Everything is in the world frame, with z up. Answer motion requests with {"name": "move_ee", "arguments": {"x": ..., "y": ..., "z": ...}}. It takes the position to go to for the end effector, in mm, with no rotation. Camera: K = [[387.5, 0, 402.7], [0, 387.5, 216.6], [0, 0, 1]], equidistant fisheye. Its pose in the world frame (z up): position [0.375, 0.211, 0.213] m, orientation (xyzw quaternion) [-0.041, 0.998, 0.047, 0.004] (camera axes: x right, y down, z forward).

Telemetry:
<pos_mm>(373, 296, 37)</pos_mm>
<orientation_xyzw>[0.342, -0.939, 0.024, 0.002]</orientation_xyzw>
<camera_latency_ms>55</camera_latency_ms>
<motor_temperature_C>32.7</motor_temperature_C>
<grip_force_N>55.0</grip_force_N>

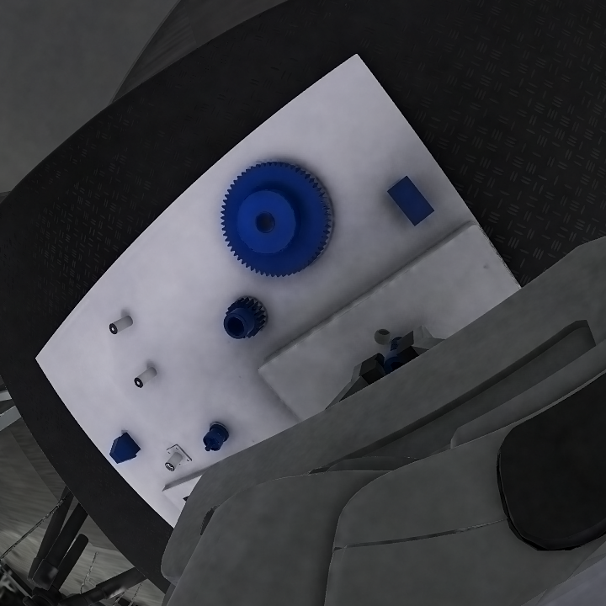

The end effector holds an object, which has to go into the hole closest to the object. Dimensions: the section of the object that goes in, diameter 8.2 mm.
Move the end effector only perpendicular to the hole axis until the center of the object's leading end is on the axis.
{"name": "move_ee", "arguments": {"x": 382, "y": 294, "z": 37}}
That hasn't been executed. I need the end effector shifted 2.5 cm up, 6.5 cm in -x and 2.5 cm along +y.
{"name": "move_ee", "arguments": {"x": 308, "y": 321, "z": 62}}
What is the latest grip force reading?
55.0 N
